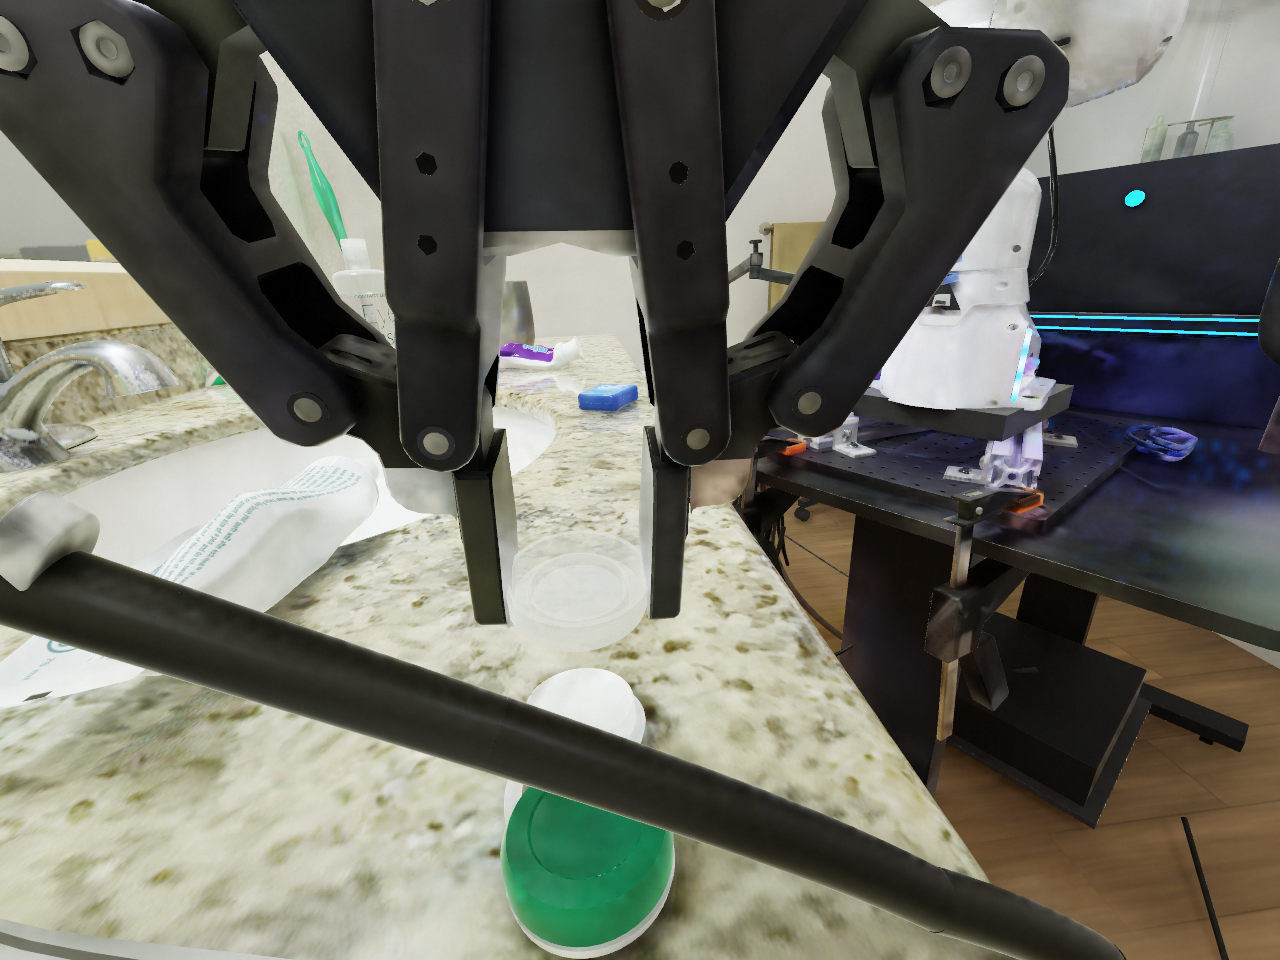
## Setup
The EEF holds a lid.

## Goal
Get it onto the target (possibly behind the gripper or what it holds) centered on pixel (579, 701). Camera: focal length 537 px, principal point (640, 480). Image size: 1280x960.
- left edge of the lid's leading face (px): (506, 604)
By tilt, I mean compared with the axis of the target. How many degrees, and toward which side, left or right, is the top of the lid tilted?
3 degrees, right
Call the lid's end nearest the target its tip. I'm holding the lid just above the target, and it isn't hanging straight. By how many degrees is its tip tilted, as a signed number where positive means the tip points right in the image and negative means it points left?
-3°
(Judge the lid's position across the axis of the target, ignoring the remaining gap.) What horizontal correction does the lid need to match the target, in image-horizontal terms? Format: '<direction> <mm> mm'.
left 2 mm
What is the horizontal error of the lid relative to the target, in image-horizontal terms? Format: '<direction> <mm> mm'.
right 2 mm
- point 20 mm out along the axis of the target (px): (572, 634)
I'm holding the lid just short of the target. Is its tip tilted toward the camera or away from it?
Away from the camera.
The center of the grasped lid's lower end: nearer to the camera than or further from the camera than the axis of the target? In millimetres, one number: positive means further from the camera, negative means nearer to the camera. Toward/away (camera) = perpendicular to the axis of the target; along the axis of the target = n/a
-2
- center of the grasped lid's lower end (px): (578, 597)
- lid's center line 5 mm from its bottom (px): (578, 580)
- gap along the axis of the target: 31 mm
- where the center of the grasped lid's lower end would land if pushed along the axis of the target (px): (589, 706)
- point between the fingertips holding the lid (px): (579, 594)
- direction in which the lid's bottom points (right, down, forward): [-0.04, 0.86, 0.50]
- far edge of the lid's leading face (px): (574, 554)
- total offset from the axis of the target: 3 mm
